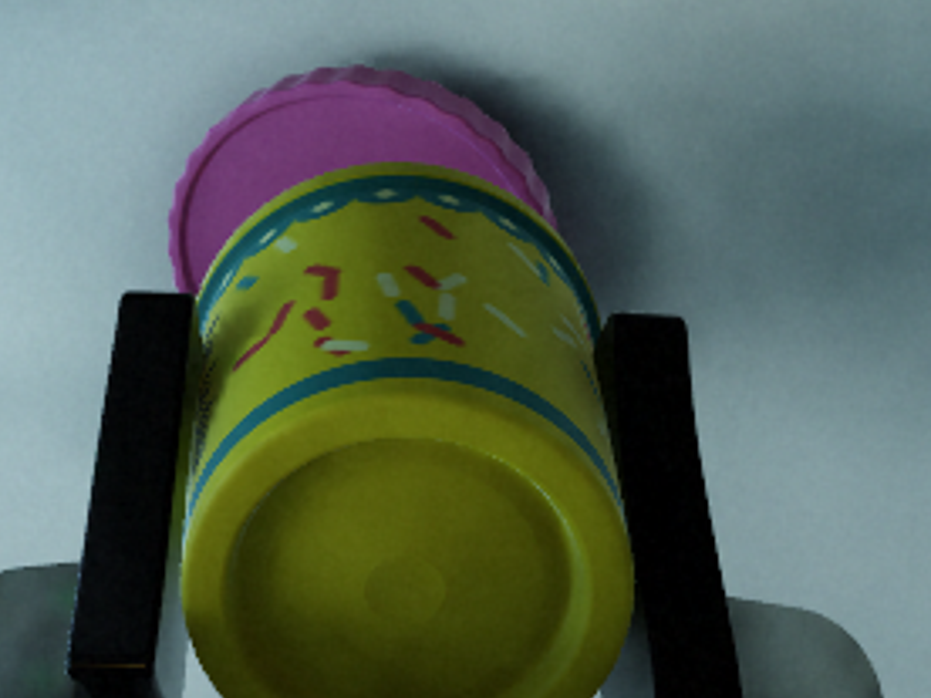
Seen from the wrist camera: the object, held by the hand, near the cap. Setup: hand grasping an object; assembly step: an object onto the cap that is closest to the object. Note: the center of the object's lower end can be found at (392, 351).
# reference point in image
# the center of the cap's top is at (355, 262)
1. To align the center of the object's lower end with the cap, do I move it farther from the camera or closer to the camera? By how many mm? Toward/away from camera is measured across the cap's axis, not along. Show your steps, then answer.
Leading end at (392, 351), cap at (355, 262)
Gap along the axis ≈ 22.4 mm
Pushed straight on, it lands at (429, 260)
Its miss has a component of 33.3 px closer to the camera
Scale that way ≈ 6.49 px/mm
Offset = 33.3 / 6.49 = 5.1 mm
Answer: farther, 5.1 mm

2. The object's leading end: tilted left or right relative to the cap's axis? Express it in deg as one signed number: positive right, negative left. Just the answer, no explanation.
-10

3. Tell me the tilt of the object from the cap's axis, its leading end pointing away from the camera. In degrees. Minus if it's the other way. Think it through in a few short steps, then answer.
Leading end at (392, 351)
30 mm back along its center line: (399, 488)
If it were straight, that would be at (325, 516)
The difference has a component of 50.3 px closer to the camera
At about 8.14 px/mm, that's 50.3 / 8.14 = 6.2 mm
Its tail end leans asin(6.2 / 30) = 12° that way, so its leading end points farther from the camera
Answer: +12
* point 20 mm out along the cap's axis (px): (315, 341)
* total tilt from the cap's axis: 16°
